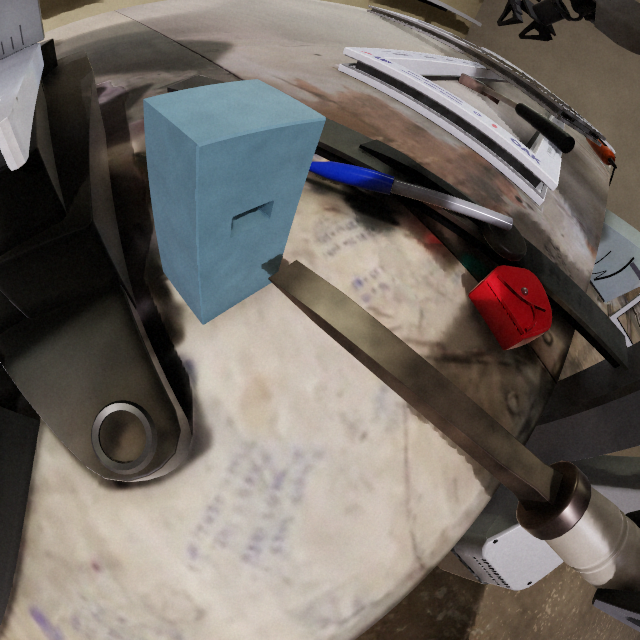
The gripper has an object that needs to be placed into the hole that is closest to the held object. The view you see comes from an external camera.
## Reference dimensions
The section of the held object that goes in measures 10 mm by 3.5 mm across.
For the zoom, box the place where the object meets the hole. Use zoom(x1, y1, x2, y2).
zoom(160, 160, 370, 370)
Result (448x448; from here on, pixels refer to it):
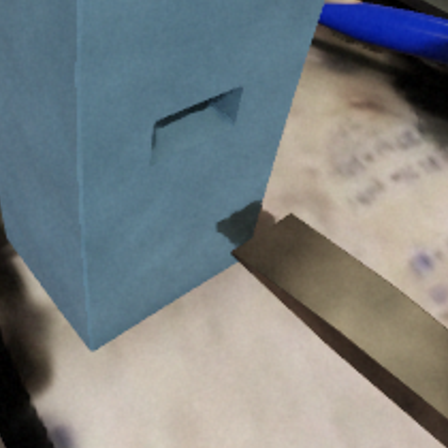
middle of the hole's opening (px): [196, 124]
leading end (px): [262, 233]
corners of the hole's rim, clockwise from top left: [153, 122], [243, 84], [234, 127], [149, 166]
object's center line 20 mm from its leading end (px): [388, 338]
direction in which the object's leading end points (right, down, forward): [-0.73, -0.63, 0.26]
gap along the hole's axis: 18.0 mm
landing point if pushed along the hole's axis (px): [173, 142]
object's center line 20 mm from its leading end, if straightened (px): [378, 352]
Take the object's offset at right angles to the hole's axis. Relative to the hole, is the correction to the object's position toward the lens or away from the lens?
Away from the lens
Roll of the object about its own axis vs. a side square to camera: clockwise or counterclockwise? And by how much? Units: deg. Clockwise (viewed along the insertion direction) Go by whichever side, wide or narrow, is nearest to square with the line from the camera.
clockwise, 36 degrees
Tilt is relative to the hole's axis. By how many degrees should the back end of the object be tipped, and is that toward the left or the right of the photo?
6°, toward the left.
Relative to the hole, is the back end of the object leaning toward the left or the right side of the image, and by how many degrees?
Toward the right side, 6 degrees
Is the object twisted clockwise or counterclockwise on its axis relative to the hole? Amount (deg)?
counterclockwise, 1 degree
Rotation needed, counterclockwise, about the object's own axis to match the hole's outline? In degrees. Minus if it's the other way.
-1
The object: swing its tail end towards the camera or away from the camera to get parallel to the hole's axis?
away
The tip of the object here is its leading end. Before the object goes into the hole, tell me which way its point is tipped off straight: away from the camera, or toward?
Away
